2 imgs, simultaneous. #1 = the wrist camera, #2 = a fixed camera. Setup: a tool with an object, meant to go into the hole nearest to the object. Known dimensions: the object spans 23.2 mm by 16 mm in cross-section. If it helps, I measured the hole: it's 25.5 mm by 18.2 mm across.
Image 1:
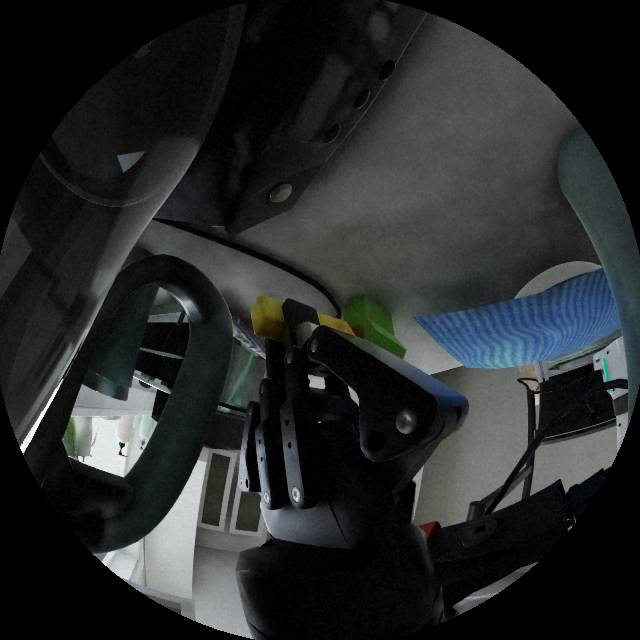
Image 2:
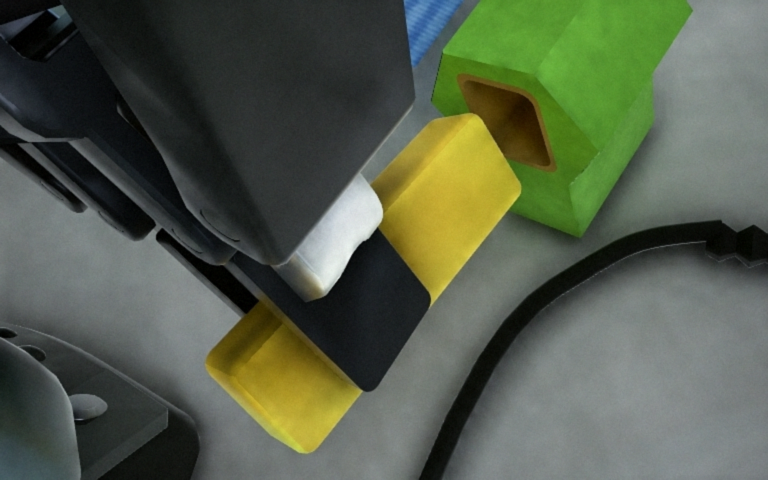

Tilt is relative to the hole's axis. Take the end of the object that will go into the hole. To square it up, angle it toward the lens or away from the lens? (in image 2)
Toward the lens
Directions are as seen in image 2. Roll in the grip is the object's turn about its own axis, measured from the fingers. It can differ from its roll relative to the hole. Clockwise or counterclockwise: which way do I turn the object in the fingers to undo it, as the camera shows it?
clockwise
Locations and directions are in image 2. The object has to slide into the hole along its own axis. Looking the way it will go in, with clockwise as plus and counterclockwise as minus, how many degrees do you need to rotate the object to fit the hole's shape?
+24.7°
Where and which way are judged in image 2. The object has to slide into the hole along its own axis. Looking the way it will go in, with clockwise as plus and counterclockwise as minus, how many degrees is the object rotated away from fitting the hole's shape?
-24.7°
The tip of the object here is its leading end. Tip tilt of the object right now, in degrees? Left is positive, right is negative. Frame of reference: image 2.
-4.9°
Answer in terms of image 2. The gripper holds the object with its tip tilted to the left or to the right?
The tip is tilted to the right.
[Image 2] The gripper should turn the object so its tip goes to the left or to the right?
So the tip goes to the left.
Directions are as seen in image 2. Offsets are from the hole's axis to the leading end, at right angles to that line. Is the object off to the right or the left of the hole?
It's off to the left.
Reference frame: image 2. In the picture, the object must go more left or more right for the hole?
More right
